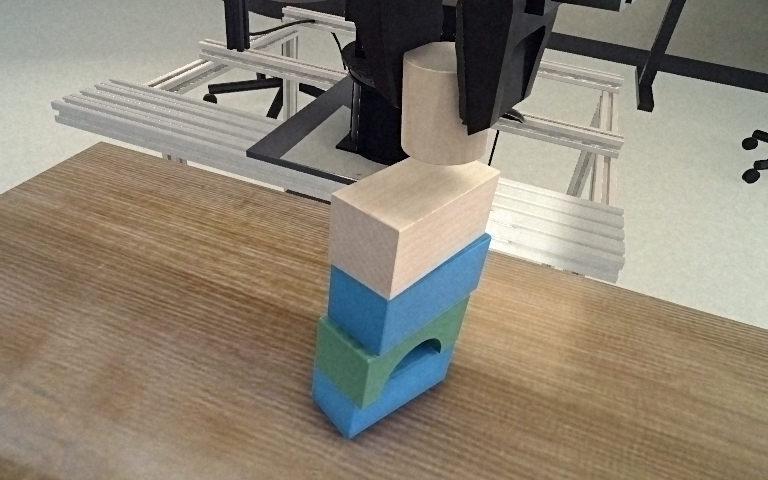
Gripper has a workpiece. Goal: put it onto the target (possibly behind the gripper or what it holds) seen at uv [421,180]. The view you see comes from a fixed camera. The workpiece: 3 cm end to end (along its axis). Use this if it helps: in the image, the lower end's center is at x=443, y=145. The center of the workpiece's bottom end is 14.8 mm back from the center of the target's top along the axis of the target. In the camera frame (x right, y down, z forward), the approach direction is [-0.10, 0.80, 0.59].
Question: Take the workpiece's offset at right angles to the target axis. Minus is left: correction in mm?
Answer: -5 mm

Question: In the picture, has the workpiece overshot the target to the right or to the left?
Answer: It has overshot to the right.
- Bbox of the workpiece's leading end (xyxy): [401, 127, 486, 166]
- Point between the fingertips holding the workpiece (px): x=449, y=101
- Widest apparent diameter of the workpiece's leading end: 85 px
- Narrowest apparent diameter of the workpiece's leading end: 38 px
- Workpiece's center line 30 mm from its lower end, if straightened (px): x=459, y=56
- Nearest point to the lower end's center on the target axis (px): x=427, y=142
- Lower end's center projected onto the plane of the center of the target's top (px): x=436, y=183
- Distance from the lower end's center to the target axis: 5 mm
